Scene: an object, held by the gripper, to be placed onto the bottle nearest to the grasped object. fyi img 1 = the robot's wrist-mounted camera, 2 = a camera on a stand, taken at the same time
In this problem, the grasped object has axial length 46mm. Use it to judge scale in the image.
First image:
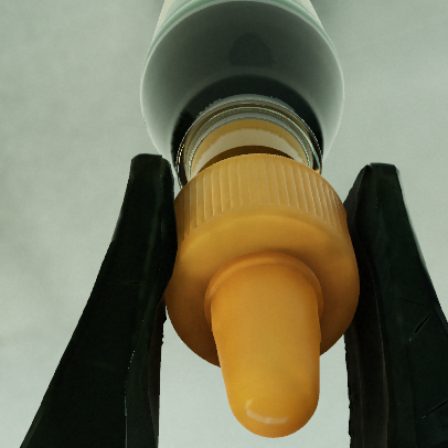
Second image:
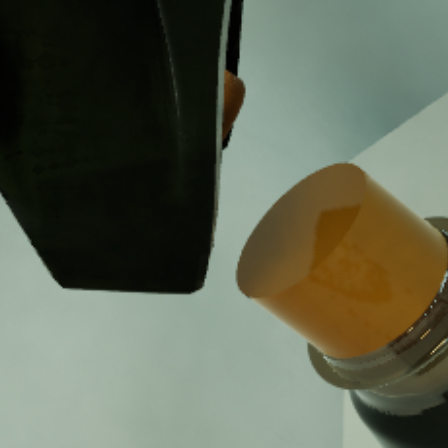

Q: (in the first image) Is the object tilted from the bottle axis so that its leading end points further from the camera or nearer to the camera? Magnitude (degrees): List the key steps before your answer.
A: If it were straight, the object would be seen about 28° from end-on
It's seen about 30° from end-on
Its tail end leans 30 - 28 = 2° further from the camera, so its leading end points nearer to the camera
So: Nearer, 2 deg
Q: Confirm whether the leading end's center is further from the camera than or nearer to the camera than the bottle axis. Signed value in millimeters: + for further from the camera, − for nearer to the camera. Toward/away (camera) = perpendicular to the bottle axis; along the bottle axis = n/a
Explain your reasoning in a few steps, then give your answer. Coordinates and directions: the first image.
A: The first image: leading end at (256,236), bottle at (251,205)
The second image: leading end at (169,161), bottle at (296,229)
Let g be the gap along the axis, d the offset away from the first image's camera, and s the offset to the right in the first image
s ≈ 0.4 mm
In the first image it looks 5.5 mm out along the axis: 0.43 g + 0.9 d = 5.5
In the second image it looks 20.1 mm out along the axis: 0.91 g - 0.14 d + 0.4 s = 20.1
Solving: g = 21.3 mm, d = -4.1 mm
So: -4.1
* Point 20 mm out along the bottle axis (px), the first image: (255,253)
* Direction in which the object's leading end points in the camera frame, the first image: [-0.07, -0.46, 0.88]
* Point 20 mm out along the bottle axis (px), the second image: (194,149)
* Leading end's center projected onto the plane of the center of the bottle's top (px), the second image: (275,244)
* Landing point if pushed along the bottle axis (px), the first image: (252,186)
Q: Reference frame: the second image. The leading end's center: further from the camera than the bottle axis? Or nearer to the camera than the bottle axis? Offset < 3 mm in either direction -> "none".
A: none
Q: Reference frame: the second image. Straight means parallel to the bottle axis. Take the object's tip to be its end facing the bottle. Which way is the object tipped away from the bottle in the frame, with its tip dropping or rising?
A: dropping
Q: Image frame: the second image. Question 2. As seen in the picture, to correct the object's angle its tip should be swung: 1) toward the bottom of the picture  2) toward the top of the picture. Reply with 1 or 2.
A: 2
